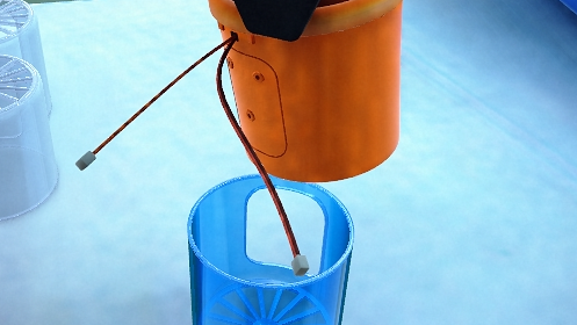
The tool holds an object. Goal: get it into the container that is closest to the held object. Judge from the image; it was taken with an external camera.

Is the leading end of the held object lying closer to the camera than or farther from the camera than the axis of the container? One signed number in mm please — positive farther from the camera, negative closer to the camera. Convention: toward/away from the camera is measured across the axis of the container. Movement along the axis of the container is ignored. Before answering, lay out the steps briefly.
Leading end at x=321, y=138, container at x=270, y=225
Gap along the axis ≈ 30.6 mm
Pushed straight in, it lands at x=314, y=209
Its miss has a component of 19.7 px farther from the camera
Scale that way ≈ 1.98 px/mm
Offset = 19.7 / 1.98 = 9.9 mm
Answer: 9.9
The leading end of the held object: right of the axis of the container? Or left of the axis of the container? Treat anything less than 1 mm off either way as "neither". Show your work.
Leading end at x=321, y=138, container at x=270, y=225
Gap along the axis ≈ 30.6 mm
Pushed straight in, it lands at x=314, y=209
Its miss has a component of 43.5 px right
Scale that way ≈ 2.96 px/mm
Offset = 43.5 / 2.96 = 14.7 mm
Answer: Right
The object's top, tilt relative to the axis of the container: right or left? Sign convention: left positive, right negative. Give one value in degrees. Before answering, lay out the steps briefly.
Leading end at x=321, y=138
30 mm back along its center line: x=313, y=55
If it were straight, that would be at x=327, y=58
The difference has a component of 14.8 px left
At about 3.34 px/mm, that's 14.8 / 3.34 = 4.4 mm
Its top leans asin(4.4 / 30) = 8° that way, so its leading end points right
Answer: 8
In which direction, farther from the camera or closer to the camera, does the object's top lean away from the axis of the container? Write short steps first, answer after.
If it were straight, the object would be seen about 53° from end-on
It's seen about 57° from end-on
Its top leans 57 - 53 = 4° farther from the camera, so its leading end points closer to the camera
Answer: Farther
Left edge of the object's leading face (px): x=245, y=142
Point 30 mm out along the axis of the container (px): x=273, y=155
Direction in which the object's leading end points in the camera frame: [0.16, 0.84, 0.52]
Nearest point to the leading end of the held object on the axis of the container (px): x=273, y=154
